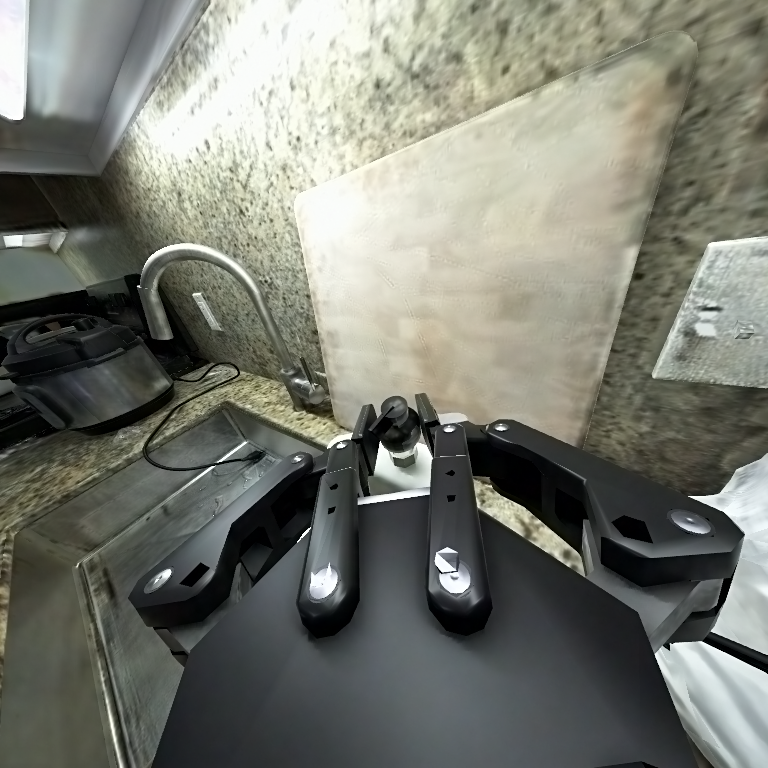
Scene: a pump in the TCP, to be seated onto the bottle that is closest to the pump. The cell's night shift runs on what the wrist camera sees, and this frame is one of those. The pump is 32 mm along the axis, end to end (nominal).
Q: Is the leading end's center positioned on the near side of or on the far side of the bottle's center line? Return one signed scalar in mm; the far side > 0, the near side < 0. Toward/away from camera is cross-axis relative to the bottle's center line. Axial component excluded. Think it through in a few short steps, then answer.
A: Leading end at (400, 434), bottle at (402, 447)
Gap along the axis ≈ 20.5 mm
Pushed straight on, it lands at (404, 457)
Its miss has a component of 10.3 px to the near side
Scale that way ≈ 1.15 px/mm
Offset = 10.3 / 1.15 = 9.0 mm
Answer: -9.0
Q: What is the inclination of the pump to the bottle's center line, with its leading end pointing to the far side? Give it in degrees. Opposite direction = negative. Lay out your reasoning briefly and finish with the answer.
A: If it were straight, the pump would be seen about 47° from end-on
It's seen about 28° from end-on
Its rear end leans 47 - 28 = 19° to the near side, so its leading end points to the far side
Answer: 19
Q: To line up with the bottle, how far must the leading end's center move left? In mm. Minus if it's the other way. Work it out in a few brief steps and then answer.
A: Leading end at (400, 434), bottle at (402, 447)
Gap along the axis ≈ 20.5 mm
Pushed straight on, it lands at (404, 457)
Its miss has a component of 0.5 px right
Scale that way ≈ 1.5 px/mm
Offset = 0.5 / 1.5 = 0.3 mm
Answer: 0.3
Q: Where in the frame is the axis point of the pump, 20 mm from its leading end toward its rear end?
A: (396, 416)
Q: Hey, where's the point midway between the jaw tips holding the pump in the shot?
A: (397, 417)
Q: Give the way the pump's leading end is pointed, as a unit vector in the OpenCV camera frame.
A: [0.16, 0.63, 0.76]
